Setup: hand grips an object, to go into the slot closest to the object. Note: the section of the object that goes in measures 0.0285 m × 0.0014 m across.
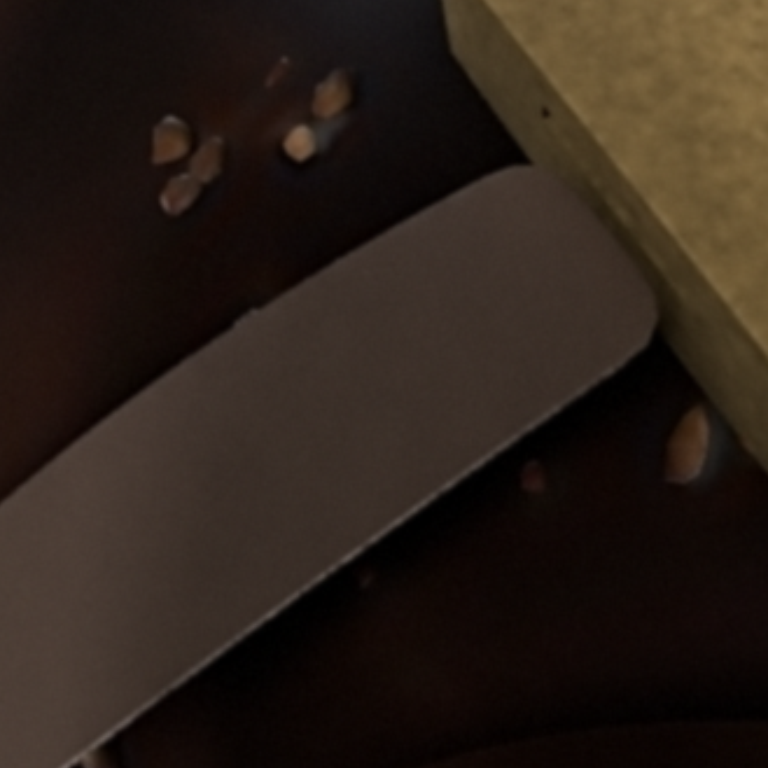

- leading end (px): (608, 230)
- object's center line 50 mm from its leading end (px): (232, 474)
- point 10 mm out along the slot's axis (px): (537, 241)
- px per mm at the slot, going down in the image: 8.4
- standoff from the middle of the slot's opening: 2 mm
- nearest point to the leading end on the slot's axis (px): (592, 208)
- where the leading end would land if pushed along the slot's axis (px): (625, 220)
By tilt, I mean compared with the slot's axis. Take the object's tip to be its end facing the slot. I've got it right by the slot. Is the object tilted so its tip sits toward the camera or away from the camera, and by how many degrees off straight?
Tip away from the camera, 5°
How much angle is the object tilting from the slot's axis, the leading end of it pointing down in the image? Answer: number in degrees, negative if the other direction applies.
1
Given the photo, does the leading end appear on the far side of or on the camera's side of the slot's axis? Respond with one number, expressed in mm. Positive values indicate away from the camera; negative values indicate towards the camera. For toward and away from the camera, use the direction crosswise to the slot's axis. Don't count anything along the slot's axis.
-1
